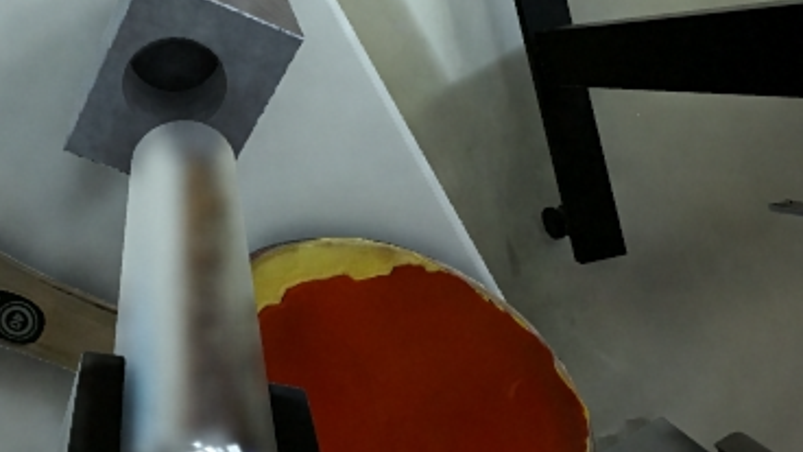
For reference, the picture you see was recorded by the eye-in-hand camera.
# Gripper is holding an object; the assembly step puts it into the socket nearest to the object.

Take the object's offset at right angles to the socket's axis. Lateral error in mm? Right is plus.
2 mm
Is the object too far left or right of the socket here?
right
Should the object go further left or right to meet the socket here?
left
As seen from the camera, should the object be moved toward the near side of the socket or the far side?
near
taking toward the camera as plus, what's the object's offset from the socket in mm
-12 mm
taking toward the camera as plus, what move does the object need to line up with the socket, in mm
+12 mm
